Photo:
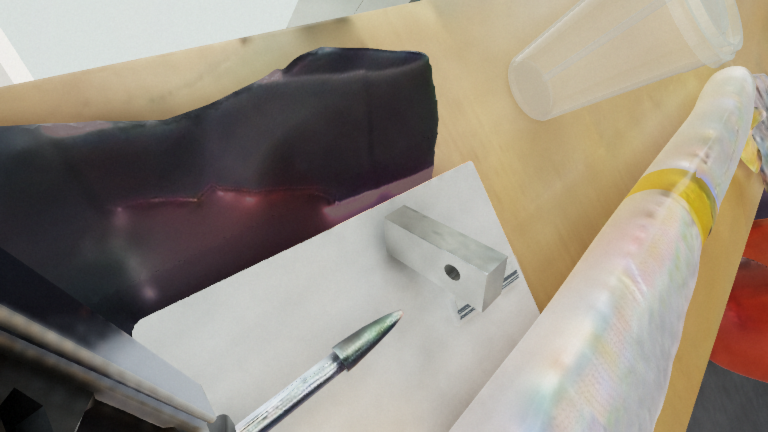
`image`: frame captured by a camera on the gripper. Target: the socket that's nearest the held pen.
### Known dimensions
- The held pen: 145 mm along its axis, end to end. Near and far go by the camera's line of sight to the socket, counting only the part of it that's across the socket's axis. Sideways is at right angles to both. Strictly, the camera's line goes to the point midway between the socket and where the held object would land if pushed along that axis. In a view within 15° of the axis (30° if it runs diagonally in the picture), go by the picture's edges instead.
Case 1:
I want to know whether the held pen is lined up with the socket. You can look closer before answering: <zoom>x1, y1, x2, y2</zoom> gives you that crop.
<zoom>320, 210, 470, 360</zoom>
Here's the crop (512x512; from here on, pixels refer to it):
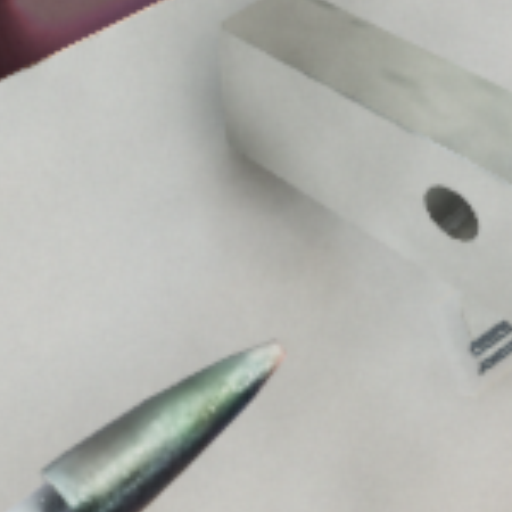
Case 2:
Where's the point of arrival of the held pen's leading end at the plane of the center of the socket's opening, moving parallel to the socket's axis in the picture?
(443, 209)
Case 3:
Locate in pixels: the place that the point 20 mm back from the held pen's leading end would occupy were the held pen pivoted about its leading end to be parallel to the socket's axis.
(147, 457)
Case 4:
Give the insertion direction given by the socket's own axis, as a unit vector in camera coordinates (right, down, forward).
[0.72, -0.43, 0.54]
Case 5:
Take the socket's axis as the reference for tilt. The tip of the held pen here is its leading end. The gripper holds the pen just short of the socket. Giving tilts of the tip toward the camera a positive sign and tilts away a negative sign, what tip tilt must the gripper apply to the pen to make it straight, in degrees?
-8°
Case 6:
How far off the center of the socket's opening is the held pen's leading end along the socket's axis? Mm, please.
29.9 mm
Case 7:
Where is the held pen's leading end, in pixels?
(279, 346)
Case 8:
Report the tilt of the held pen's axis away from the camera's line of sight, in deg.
71°
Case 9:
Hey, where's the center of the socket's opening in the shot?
(451, 213)
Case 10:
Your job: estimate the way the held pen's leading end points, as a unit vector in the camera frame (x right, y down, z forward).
[0.77, -0.48, 0.42]
